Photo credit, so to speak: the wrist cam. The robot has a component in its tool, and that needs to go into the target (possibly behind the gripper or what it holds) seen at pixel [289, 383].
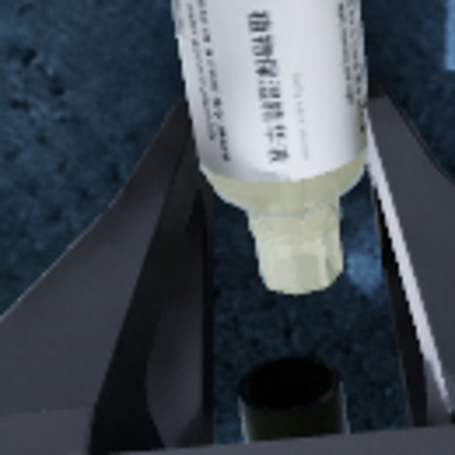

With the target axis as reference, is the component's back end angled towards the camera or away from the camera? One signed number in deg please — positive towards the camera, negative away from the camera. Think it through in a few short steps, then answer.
Leading end at [301, 271]
30 mm back along its center line: [279, 108]
If it were straight, that would be at [279, 100]
The difference has a component of 6.5 px towards the camera
At about 1.74 px/mm, that's 6.5 / 1.74 = 3.7 mm
Its back end leans asin(3.7 / 30) = 7° that way, so its leading end points away from the camera
Answer: +7

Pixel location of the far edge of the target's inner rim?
[286, 360]

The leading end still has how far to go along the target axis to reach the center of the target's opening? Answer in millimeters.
19.8 mm

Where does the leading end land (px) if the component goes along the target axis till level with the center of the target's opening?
[314, 374]
